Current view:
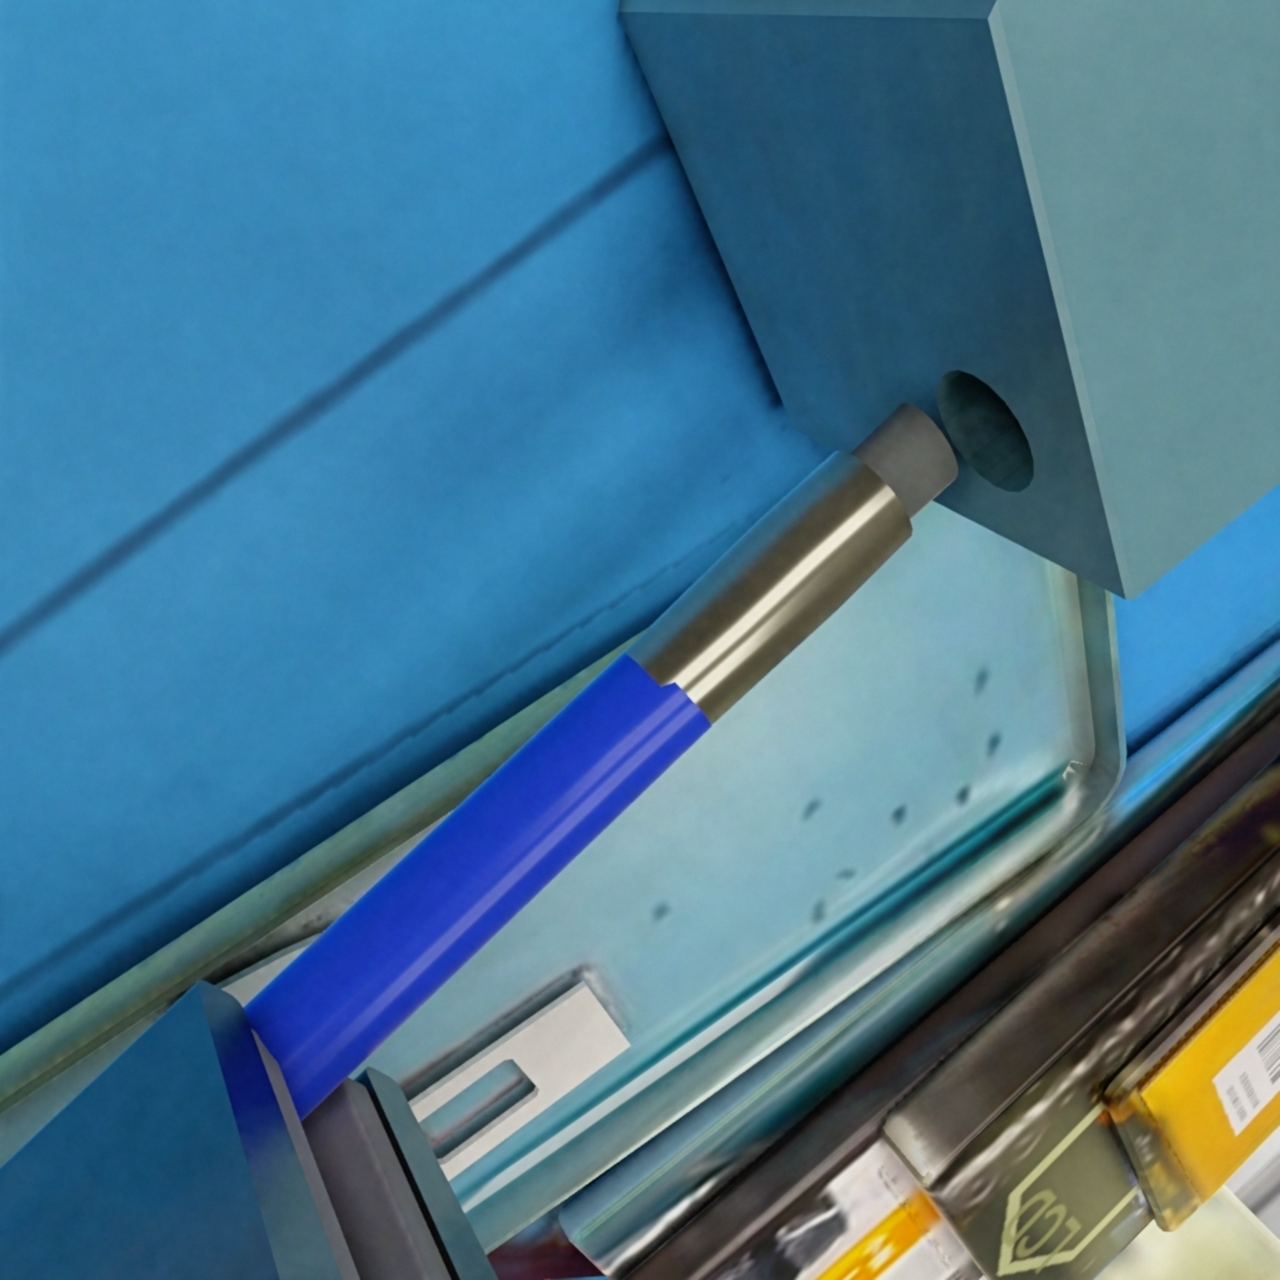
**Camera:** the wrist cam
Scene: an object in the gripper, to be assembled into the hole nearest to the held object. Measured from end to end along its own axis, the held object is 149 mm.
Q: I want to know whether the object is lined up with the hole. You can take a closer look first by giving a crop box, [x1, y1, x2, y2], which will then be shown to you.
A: [580, 150, 1180, 750]
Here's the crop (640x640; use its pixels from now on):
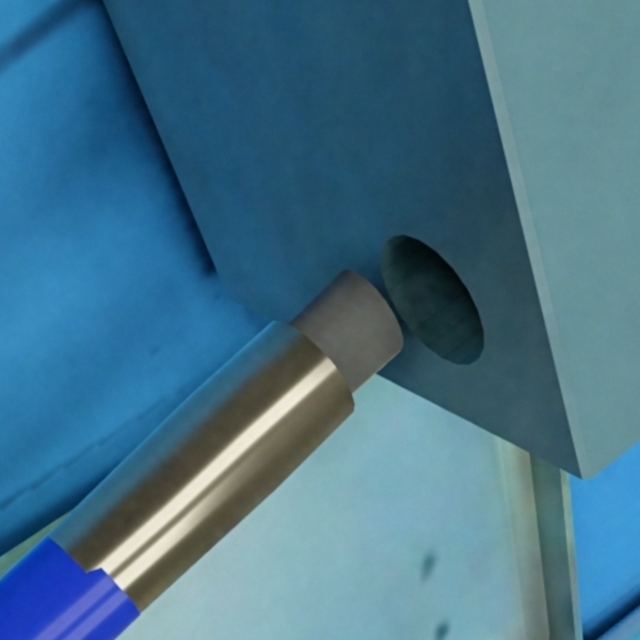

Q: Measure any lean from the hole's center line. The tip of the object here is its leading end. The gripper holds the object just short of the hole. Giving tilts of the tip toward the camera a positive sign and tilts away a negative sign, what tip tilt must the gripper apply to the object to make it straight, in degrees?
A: -3°

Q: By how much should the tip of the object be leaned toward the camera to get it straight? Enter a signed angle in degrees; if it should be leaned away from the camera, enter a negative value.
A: -3°

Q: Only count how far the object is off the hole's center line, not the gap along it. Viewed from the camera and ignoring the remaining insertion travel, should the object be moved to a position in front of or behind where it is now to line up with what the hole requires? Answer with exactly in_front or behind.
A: in_front

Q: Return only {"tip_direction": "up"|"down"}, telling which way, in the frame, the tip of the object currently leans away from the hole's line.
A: {"tip_direction": "up"}

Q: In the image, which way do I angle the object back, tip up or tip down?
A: Tip down

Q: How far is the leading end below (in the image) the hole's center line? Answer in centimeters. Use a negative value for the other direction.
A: -0.19

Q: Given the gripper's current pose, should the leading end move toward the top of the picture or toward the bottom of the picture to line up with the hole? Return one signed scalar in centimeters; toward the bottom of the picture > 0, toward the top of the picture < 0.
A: 0.19

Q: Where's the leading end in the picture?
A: (370, 311)

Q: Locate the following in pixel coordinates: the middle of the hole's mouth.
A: (430, 301)

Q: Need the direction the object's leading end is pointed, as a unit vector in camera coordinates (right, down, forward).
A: [0.73, -0.68, 0.08]

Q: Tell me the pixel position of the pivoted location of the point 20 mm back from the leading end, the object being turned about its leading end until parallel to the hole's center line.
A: (152, 476)
